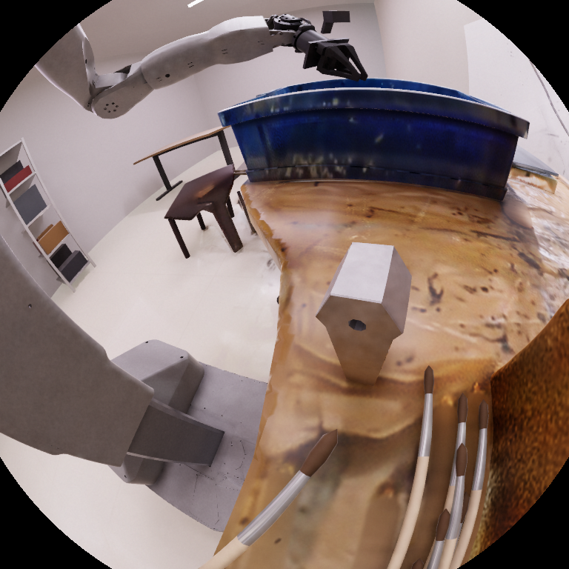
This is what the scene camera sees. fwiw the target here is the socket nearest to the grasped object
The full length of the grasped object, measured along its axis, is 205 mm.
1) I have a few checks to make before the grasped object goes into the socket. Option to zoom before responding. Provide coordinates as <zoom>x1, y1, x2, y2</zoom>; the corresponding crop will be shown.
<zoom>260, 280, 480, 500</zoom>
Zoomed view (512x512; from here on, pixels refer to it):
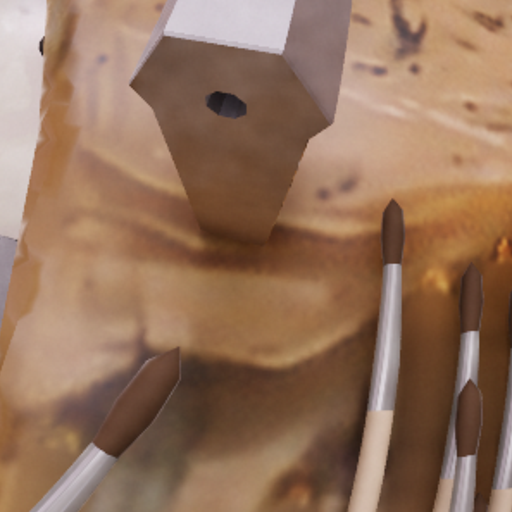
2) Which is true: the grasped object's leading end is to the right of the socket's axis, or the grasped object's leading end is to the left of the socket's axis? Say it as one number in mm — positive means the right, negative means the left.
6.3
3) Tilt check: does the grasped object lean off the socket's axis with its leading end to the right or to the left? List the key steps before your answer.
Leading end at (179, 345)
20 mm back along its center line: (98, 459)
If it were straight, that would be at (118, 472)
The difference has a component of 23.1 px to the left
At about 7.33 px/mm, that's 23.1 / 7.33 = 3.2 mm
Its tail end leans asin(3.2 / 20) = 9° that way, so its leading end points to the right
Answer: right
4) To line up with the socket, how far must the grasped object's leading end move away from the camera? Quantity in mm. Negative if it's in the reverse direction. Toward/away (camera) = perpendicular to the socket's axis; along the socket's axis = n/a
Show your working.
Leading end at (179, 345), socket at (226, 105)
Gap along the axis ≈ 34.6 mm
Pushed straight in, it lands at (254, 143)
Its miss has a component of 27.7 px further from the camera
Scale that way ≈ 3.25 px/mm
Offset = 27.7 / 3.25 = 8.5 mm
Answer: -8.5
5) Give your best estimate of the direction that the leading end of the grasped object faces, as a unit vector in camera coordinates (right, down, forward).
[0.56, -0.72, 0.41]
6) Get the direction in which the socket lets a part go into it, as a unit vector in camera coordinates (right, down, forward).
[0.44, -0.70, 0.55]
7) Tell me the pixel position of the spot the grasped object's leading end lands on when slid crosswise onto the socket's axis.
(139, 322)
